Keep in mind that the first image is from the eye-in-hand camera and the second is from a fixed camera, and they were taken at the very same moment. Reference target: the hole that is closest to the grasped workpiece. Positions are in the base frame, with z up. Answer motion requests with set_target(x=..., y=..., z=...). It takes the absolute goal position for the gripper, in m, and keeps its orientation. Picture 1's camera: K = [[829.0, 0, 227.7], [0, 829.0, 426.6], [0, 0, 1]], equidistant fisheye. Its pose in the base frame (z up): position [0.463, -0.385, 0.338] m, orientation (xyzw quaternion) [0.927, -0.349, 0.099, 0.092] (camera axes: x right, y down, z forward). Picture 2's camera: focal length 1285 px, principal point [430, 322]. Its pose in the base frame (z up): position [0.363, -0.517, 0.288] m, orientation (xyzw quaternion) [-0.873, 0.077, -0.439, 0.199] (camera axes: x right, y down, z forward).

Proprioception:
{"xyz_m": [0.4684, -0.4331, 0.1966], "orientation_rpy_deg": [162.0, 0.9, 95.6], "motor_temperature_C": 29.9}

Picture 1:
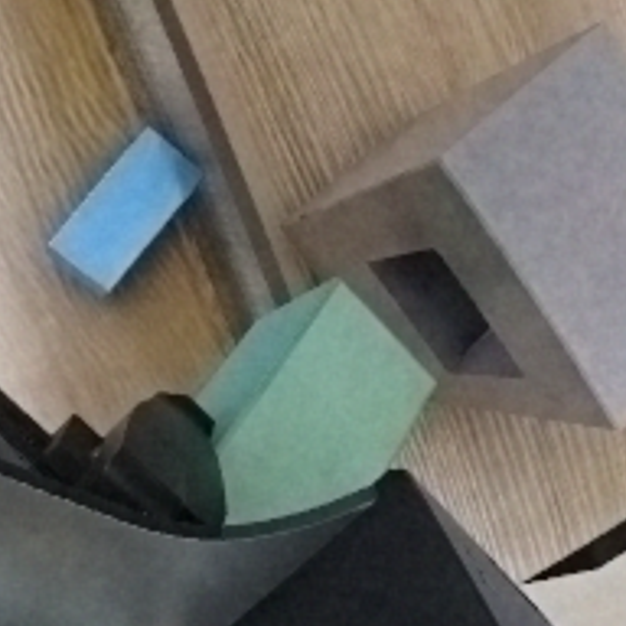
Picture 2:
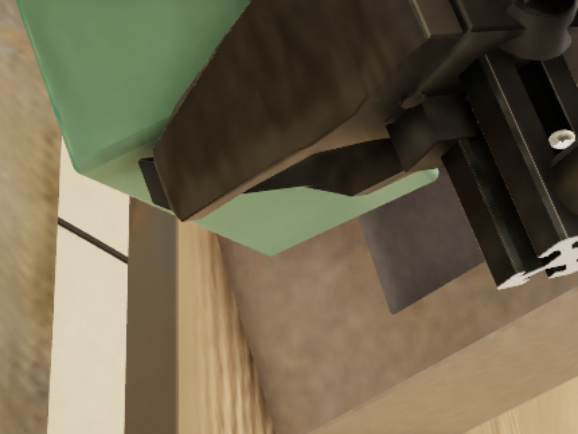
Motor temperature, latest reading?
29.9 C

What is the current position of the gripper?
[0.4684, -0.4331, 0.1966]
